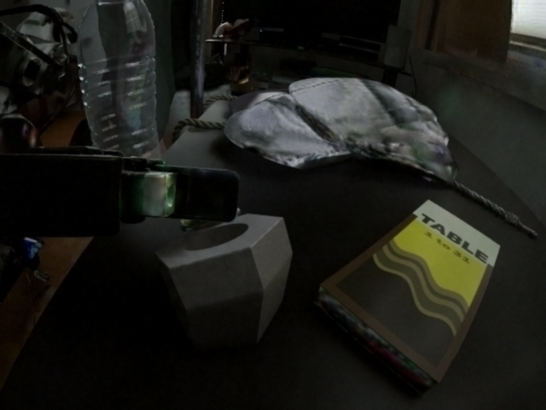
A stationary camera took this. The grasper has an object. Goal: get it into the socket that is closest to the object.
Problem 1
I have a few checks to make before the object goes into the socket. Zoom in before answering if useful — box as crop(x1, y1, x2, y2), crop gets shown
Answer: crop(160, 140, 300, 280)
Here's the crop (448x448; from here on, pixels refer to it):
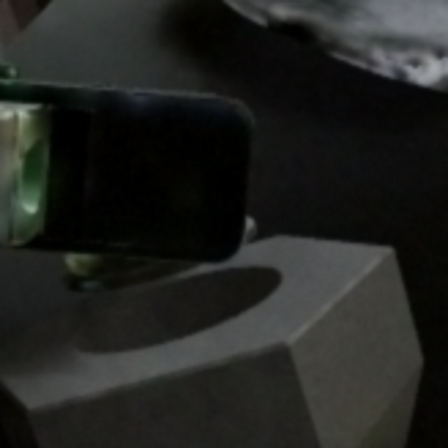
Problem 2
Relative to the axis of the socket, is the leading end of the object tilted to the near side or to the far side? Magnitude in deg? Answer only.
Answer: 0.2° to the near side
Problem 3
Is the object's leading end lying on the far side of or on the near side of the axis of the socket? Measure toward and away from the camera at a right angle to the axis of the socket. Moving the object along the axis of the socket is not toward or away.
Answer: Far side
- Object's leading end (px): [160, 259]
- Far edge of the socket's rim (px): [167, 282]
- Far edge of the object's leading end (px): [155, 242]
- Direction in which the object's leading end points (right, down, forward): [0.23, 0.95, 0.20]
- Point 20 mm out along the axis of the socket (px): [137, 186]
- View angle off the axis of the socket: 75.4°
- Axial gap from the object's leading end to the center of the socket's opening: 7.4 mm
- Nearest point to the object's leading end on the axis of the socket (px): [161, 263]
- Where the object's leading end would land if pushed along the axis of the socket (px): [175, 302]
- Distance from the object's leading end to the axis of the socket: 2.9 mm
